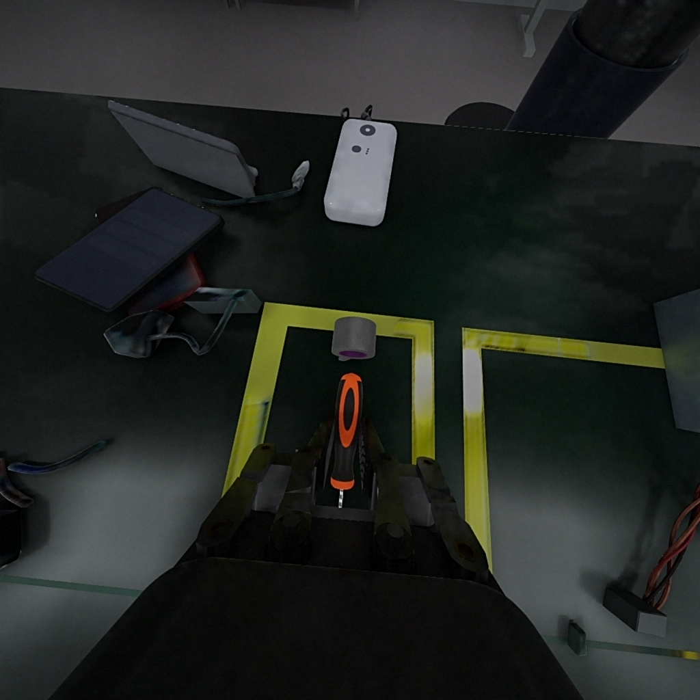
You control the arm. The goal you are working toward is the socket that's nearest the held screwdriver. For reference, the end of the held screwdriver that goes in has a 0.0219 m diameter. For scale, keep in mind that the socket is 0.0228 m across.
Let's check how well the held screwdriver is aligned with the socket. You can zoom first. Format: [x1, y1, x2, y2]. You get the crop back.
[290, 320, 450, 480]
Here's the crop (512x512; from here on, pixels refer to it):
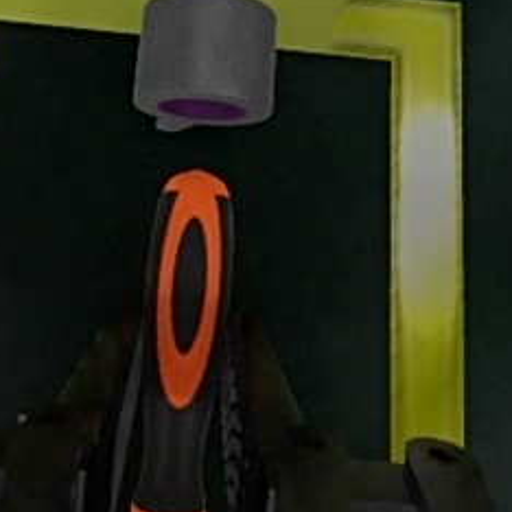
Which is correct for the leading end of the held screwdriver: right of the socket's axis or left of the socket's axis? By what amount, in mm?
right, 0.4 mm
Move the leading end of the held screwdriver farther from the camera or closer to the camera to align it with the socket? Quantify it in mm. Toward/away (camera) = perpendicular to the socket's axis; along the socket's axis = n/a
Hard to tell from this view: probably between 3.0 mm closer and 8.0 mm farther. A closer look or another angle would help.
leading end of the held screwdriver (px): (198, 170)
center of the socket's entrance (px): (202, 110)
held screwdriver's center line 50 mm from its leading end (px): (181, 362)
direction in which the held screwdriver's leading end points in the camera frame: [0.09, -0.96, 0.25]
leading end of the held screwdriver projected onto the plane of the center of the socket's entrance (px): (203, 111)
